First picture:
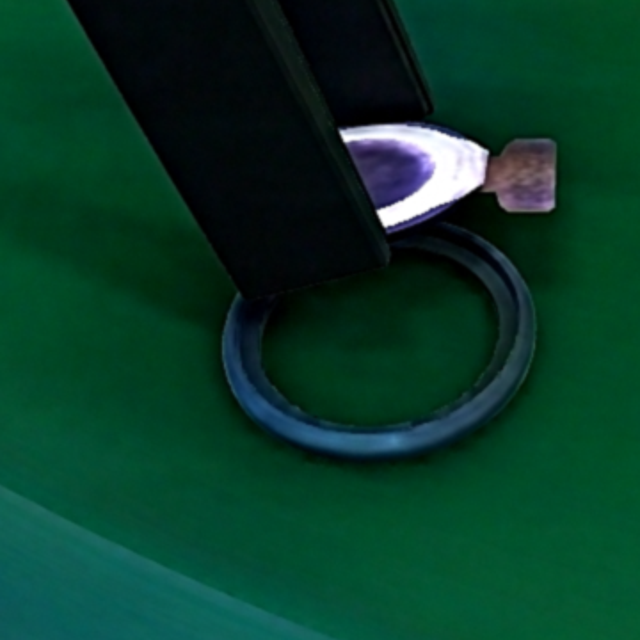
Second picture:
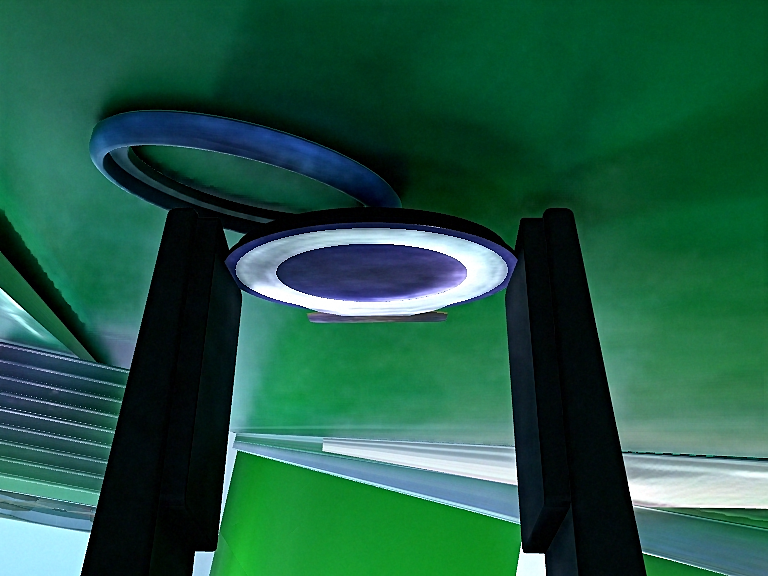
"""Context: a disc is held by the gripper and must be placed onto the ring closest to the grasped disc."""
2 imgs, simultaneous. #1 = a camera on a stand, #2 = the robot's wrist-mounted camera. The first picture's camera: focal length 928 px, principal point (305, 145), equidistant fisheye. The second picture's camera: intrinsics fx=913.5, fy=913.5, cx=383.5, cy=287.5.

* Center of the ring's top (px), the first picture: (376, 315)
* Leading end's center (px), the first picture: (393, 187)
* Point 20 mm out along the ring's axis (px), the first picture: (361, 220)
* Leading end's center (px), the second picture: (373, 271)
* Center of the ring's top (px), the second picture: (244, 201)
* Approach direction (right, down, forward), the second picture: [0.19, -0.96, 0.20]
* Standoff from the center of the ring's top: 7 mm
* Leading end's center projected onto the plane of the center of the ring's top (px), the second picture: (382, 227)
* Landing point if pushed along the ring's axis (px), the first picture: (397, 219)

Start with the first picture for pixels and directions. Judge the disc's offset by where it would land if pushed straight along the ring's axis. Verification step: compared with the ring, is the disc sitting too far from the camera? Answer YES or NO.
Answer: YES

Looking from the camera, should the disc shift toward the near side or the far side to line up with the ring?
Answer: Near side

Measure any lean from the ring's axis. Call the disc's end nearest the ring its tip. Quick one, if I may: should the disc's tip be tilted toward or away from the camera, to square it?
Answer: Away

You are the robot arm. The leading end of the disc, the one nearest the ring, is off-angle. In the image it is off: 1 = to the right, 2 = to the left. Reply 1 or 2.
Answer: 1

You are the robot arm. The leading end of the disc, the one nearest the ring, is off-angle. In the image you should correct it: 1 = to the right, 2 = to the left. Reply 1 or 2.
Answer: 2
